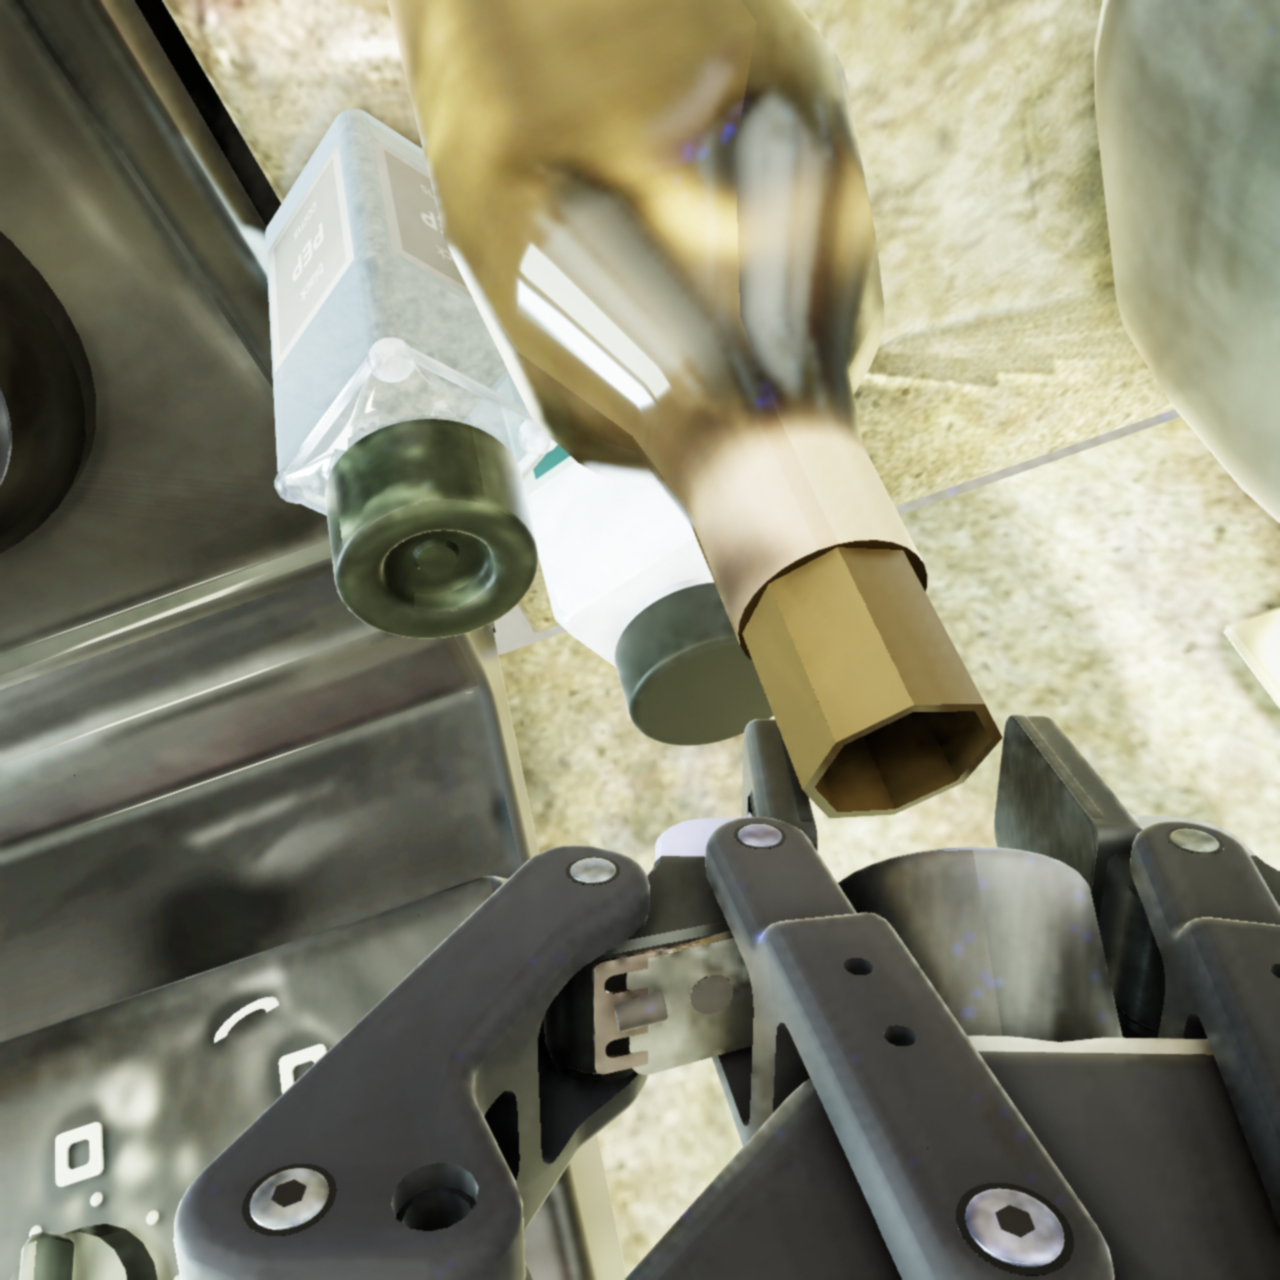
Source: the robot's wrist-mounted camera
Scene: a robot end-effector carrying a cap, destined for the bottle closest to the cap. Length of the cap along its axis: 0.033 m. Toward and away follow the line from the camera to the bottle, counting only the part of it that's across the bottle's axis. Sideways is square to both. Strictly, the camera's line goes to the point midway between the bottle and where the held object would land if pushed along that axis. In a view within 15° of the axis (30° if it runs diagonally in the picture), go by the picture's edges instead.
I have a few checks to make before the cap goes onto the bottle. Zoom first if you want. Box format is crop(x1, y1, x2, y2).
crop(670, 540, 1210, 1080)
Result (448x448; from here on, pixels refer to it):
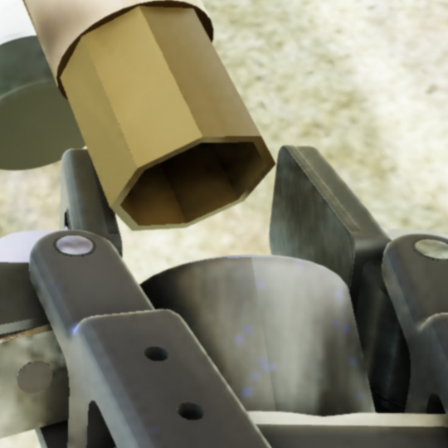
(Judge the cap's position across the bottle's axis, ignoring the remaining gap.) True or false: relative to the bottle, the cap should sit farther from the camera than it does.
False
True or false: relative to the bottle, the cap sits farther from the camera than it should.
True
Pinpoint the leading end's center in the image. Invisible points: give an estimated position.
(233, 293)
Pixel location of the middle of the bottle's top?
(193, 185)
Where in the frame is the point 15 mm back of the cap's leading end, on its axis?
(249, 399)
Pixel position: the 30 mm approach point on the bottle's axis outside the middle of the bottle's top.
(282, 379)
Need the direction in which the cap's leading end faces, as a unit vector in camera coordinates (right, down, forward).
[0.02, -0.83, 0.56]
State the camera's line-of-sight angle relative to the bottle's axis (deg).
63°
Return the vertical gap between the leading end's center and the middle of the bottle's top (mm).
14.7 mm
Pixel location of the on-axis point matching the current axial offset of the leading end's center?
(234, 273)
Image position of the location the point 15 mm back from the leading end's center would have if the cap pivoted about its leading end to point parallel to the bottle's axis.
(279, 394)
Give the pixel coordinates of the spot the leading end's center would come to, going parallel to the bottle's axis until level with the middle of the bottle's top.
(195, 208)
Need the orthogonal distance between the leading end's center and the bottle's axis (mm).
7.2 mm
